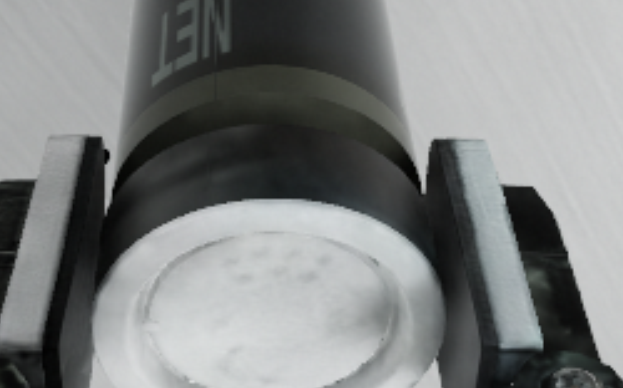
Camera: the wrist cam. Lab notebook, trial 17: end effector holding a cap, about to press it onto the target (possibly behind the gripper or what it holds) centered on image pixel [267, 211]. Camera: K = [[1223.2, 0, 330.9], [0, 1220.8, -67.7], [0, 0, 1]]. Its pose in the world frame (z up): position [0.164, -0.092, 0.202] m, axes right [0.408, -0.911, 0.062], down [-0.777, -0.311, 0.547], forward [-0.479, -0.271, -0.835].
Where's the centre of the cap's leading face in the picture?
(267, 248)

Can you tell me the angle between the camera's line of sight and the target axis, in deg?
46

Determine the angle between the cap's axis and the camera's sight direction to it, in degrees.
47

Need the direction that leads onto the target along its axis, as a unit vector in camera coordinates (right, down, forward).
[-0.06, -0.55, 0.83]

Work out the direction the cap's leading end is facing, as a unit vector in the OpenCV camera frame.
[-0.06, -0.54, 0.84]

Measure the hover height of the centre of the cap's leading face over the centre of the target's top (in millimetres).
9

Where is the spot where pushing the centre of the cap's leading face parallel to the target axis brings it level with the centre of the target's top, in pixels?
(265, 196)

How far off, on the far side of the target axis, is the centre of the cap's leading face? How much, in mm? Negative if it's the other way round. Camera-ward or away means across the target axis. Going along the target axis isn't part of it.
-3

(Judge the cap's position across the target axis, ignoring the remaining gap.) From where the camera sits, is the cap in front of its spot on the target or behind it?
in front

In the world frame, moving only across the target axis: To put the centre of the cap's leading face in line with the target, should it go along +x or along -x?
-x

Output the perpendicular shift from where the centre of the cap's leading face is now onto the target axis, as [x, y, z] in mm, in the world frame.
[-2.4, -1.3, 0.0]

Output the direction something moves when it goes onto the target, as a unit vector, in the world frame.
[0.00, 0.00, -1.00]

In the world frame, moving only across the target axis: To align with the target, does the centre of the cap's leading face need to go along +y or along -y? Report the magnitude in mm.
1 mm -y

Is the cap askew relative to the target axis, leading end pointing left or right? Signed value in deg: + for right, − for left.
0
